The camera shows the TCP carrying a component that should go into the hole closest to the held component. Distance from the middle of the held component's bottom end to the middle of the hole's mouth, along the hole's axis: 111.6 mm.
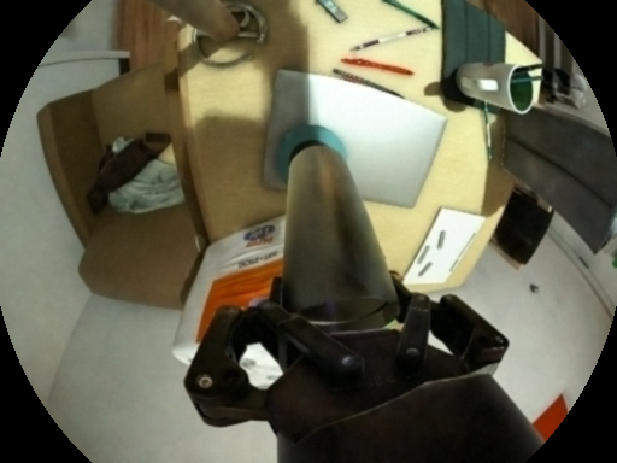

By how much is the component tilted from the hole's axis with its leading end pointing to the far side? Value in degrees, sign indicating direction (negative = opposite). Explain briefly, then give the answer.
If it were straight, the component would be seen about 22° from end-on
It's seen about 31° from end-on
Its back end leans 31 - 22 = 9° to the far side, so its leading end points to the near side
Answer: -9
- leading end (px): (318, 171)
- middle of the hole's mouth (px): (312, 162)
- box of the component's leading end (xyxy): [289, 145, 346, 194]
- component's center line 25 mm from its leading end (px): (320, 181)
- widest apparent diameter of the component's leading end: 57 px
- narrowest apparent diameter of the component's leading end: 49 px
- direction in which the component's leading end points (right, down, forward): [-0.05, -0.72, 0.69]
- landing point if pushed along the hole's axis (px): (312, 147)
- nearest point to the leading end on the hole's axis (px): (318, 189)
